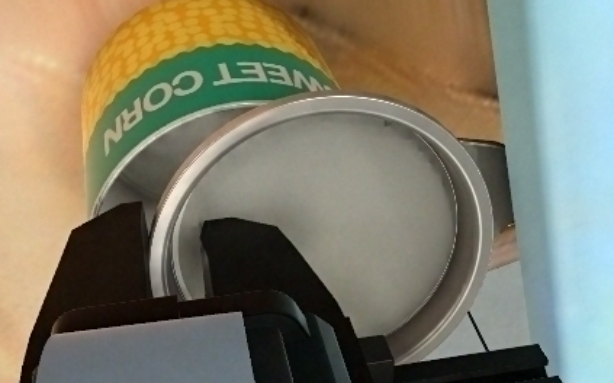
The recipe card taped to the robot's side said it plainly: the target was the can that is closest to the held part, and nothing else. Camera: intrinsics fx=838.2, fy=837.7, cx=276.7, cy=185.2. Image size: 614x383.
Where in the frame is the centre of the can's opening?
(246, 238)
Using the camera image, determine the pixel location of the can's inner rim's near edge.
(199, 117)
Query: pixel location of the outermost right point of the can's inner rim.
(387, 189)
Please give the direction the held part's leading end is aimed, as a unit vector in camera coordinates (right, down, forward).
[-0.16, -0.43, 0.89]
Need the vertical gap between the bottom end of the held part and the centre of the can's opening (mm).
8
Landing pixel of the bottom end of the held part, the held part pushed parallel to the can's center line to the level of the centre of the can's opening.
(305, 212)
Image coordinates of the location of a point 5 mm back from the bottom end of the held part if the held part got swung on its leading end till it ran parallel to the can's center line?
(322, 253)
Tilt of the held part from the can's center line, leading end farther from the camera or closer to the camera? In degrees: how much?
9 degrees farther
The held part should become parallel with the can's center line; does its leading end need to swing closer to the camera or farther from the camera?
closer
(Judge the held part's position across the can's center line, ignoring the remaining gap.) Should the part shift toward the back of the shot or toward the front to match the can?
Toward the back
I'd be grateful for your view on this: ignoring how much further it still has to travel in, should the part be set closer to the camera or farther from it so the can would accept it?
farther
